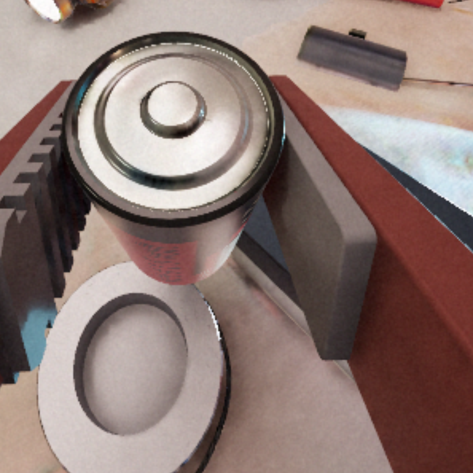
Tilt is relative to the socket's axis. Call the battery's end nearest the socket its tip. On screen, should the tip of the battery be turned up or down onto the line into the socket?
down
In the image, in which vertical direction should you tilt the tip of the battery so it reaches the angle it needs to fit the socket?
Down
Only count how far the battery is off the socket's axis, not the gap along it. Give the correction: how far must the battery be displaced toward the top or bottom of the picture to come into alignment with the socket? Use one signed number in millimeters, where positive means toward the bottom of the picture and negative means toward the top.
+25 mm
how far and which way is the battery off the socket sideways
15 mm right
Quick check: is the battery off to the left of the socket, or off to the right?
It's off to the right.
